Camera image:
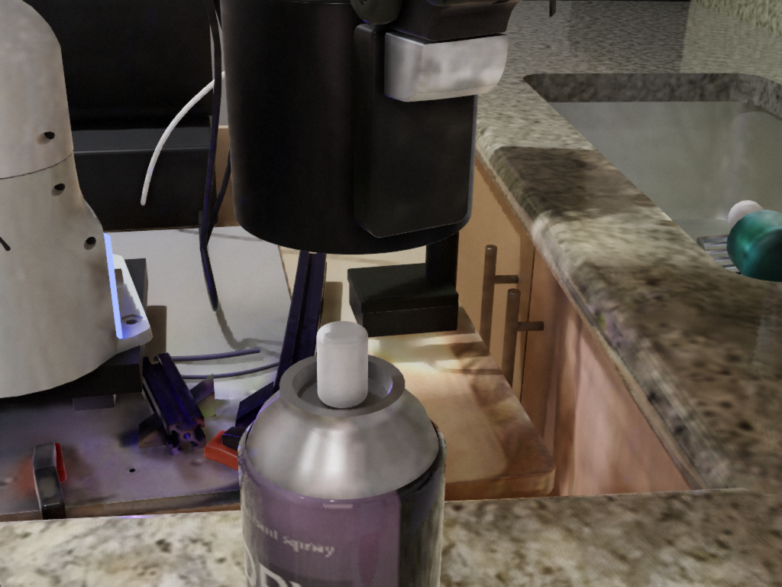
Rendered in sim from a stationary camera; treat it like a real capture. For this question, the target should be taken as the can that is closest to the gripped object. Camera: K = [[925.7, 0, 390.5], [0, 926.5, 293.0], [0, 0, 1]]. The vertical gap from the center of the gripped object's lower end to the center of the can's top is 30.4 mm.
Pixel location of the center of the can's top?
[342, 330]
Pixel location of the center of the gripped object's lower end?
[353, 207]
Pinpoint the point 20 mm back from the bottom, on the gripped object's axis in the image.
[353, 117]
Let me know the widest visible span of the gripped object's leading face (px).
238
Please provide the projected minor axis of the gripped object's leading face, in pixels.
85
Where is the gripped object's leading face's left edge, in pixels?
[234, 208]
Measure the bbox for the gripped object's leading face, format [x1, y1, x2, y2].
[234, 170, 471, 255]
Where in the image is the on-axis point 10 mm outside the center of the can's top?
[342, 291]
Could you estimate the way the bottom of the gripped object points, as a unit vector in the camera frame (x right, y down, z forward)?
[-0.02, 0.90, 0.44]
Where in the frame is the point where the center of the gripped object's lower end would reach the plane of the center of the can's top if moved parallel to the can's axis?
[353, 331]
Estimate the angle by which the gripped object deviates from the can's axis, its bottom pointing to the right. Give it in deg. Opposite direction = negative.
0
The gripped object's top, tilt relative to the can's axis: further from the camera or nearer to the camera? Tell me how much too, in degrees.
0 degrees
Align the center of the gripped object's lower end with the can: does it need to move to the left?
Yes
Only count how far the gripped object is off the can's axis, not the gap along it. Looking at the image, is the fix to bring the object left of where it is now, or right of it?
The fix is to bring it left.
